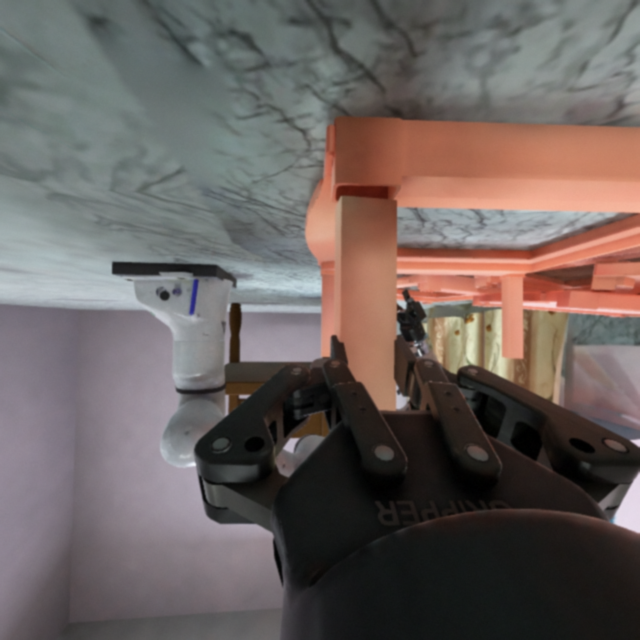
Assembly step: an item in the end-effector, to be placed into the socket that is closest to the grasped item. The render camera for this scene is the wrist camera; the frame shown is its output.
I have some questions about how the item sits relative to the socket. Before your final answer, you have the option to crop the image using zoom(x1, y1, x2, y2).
zoom(230, 180, 490, 440)
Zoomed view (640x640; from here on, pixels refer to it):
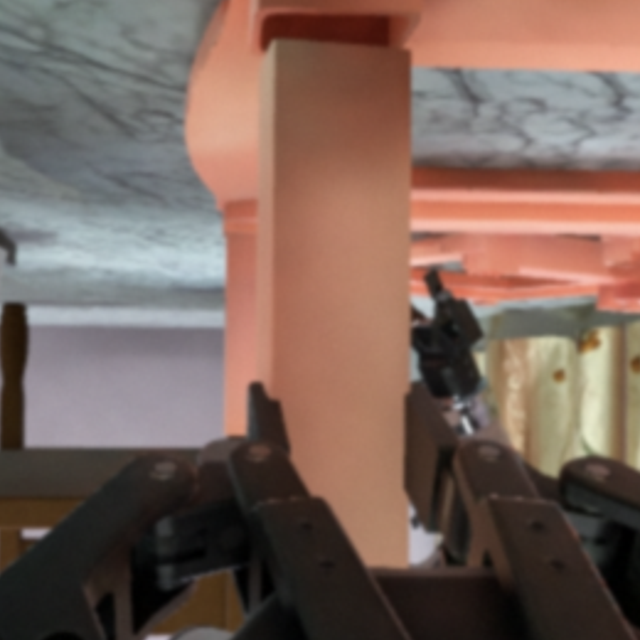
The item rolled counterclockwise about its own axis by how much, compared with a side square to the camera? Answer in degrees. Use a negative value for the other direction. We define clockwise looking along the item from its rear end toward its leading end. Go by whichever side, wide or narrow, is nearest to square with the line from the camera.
-18
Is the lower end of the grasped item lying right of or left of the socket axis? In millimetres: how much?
Right, 0.3 mm
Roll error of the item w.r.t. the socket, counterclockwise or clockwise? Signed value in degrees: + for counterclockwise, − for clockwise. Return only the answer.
-7
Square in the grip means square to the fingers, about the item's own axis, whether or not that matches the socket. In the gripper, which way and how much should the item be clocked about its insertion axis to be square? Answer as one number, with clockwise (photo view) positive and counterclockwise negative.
-7°
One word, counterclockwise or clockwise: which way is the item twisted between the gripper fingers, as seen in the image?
clockwise
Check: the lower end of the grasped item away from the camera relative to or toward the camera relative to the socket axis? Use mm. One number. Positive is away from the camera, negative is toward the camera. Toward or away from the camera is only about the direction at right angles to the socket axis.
4.4
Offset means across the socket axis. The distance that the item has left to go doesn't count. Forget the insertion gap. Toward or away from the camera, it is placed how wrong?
Too far away from the camera
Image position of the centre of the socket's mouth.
[331, 34]
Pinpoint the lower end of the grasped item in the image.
[332, 61]
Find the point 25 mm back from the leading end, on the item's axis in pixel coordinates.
[331, 157]
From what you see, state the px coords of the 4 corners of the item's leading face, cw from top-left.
[273, 37], [414, 49], [383, 82], [257, 73]
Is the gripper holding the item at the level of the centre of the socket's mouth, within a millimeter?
No
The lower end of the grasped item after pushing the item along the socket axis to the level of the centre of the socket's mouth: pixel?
[332, 43]
